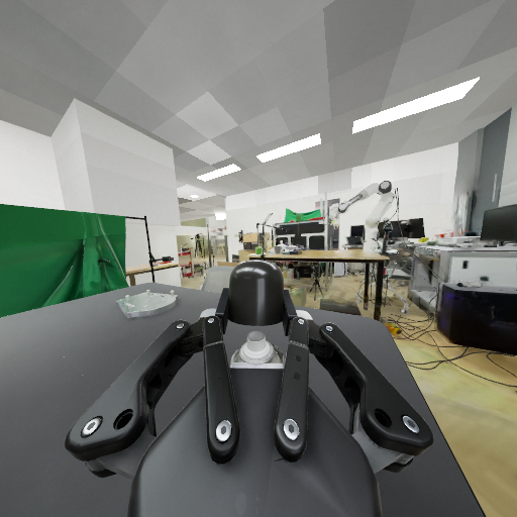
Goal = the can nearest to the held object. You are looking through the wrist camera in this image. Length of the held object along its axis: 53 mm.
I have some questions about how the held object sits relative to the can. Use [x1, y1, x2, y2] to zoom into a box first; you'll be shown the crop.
[190, 240, 320, 370]
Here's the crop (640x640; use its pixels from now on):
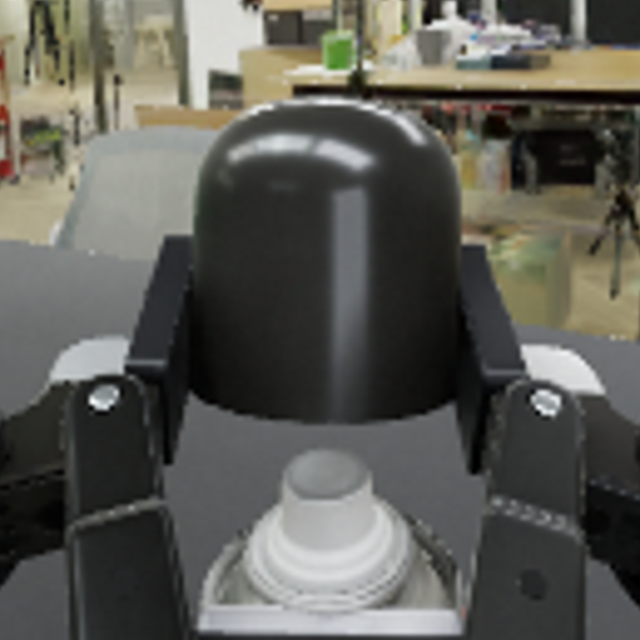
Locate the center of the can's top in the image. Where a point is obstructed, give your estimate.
(325, 472)
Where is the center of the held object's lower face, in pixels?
(323, 378)
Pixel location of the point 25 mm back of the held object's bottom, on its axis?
(327, 245)
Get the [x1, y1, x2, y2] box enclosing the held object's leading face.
[184, 346, 461, 424]
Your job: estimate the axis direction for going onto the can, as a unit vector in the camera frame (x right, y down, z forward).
[0.05, 0.99, 0.12]
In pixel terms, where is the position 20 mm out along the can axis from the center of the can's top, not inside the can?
(319, 371)
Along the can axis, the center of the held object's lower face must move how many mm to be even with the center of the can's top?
16 mm
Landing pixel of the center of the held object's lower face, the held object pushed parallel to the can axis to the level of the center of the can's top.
(327, 456)
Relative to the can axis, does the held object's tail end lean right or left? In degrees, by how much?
5° right
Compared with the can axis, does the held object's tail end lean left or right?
right
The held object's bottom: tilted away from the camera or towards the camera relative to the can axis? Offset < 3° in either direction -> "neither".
towards
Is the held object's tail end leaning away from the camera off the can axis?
yes
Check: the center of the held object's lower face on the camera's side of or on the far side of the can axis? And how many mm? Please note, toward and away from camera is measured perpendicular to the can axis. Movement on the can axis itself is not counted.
5 mm to the far side
